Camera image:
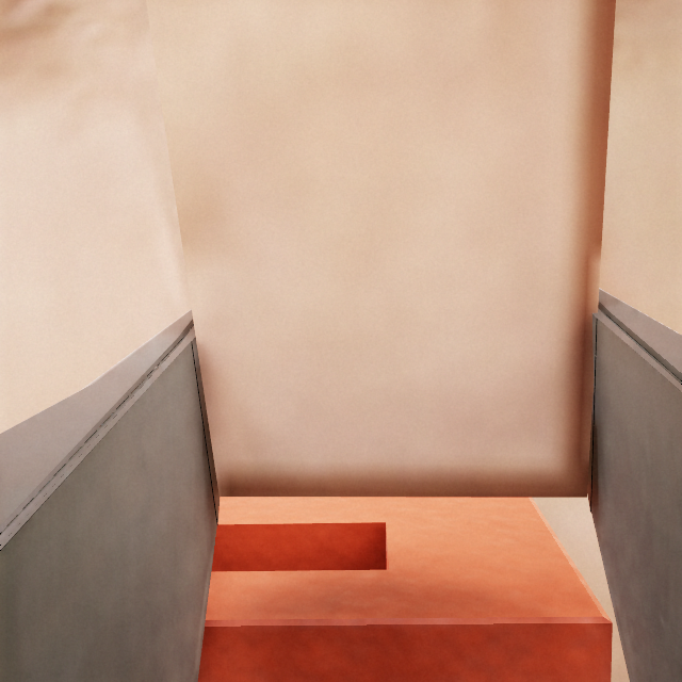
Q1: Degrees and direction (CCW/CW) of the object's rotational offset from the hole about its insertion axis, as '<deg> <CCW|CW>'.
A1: 2 CW

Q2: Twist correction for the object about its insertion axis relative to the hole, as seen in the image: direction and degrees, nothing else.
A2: counterclockwise 2°

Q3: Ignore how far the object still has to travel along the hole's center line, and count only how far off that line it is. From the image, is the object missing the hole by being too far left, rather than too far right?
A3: No

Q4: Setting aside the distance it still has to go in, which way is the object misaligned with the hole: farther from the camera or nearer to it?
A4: Nearer

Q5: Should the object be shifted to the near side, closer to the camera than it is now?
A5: No

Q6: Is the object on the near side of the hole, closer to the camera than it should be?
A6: Yes
